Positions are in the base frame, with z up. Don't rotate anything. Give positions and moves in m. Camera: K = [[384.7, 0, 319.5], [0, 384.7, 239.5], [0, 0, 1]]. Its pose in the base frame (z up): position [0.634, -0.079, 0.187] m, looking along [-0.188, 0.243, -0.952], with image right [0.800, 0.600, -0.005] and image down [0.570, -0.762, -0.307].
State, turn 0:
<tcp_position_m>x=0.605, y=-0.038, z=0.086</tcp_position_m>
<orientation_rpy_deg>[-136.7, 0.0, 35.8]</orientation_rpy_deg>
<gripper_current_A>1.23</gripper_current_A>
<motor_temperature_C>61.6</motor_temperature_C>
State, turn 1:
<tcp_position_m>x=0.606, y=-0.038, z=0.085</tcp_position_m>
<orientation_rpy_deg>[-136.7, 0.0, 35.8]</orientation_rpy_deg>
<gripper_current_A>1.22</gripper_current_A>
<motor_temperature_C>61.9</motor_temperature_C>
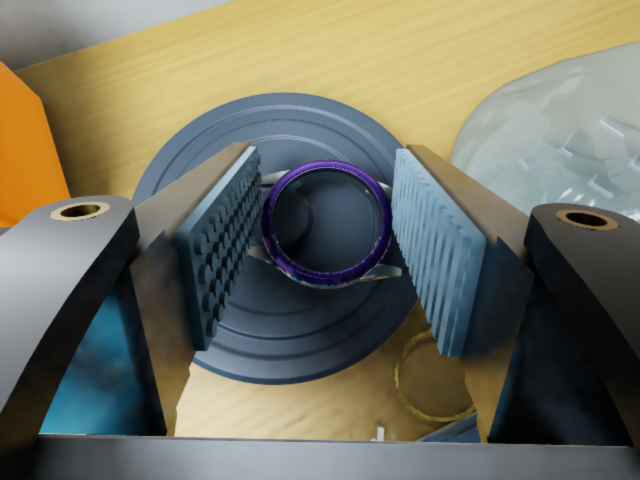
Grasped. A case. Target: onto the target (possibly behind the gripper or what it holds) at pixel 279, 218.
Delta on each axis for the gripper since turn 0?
x=0.001, y=0.000, z=-0.001
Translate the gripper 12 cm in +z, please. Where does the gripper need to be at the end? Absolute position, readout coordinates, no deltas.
x=0.606, y=-0.038, z=0.205
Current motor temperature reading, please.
61.9 C
